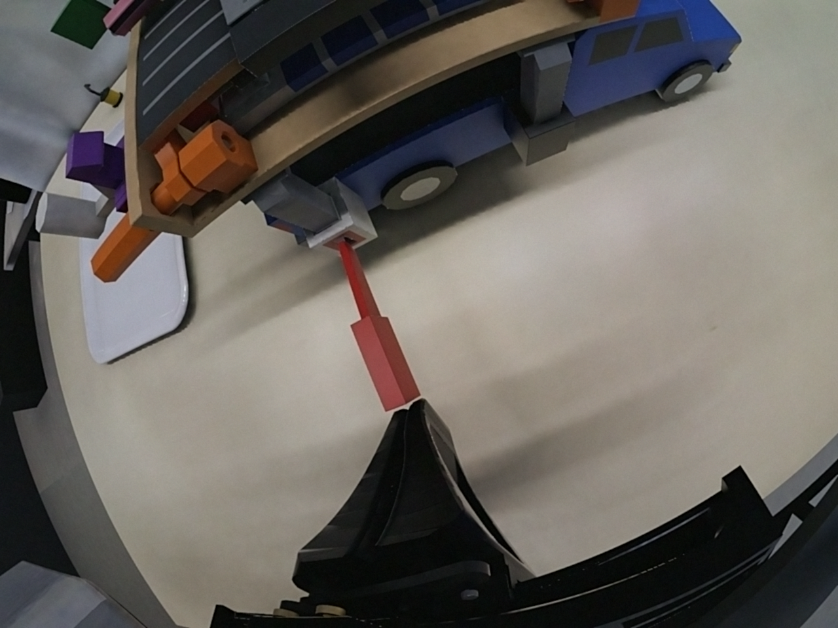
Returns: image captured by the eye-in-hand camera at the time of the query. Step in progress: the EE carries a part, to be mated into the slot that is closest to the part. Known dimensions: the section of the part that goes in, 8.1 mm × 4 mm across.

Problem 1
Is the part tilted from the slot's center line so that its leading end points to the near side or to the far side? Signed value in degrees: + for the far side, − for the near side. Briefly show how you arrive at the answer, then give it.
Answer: If it were straight, the part would be seen about 71° from end-on
It's seen about 66° from end-on
Its rear end leans 71 - 66 = 5° to the near side, so its leading end points to the far side
Answer: 5
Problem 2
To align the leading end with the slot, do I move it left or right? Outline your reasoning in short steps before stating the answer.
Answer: Leading end at (343,242), slot at (345,241)
Gap along the axis ≈ 2.4 mm
Pushed straight in, it lands at (342,237)
Its miss has a component of 1.8 px left
Scale that way ≈ 2.26 px/mm
Offset = 1.8 / 2.26 = 0.8 mm
Answer: Right
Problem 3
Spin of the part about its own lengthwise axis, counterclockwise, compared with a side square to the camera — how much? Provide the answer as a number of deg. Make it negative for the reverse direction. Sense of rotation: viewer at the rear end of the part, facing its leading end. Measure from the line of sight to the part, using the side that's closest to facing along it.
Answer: 22
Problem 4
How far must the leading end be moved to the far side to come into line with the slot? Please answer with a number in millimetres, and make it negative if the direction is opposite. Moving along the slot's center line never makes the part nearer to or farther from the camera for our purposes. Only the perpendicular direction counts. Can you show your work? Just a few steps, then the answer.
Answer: Leading end at (343,242), slot at (345,241)
Gap along the axis ≈ 2.4 mm
Pushed straight in, it lands at (342,237)
Its miss has a component of 4.8 px to the near side
Scale that way ≈ 0.75 px/mm
Offset = 4.8 / 0.75 = 6.4 mm
Answer: 6.4
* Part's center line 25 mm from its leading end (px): (364,294)
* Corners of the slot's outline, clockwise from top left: (334,241), (343,236), (355,241), (346,246)
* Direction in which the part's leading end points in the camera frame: [-0.39, -0.91, 0.16]
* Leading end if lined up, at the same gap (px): (347,246)
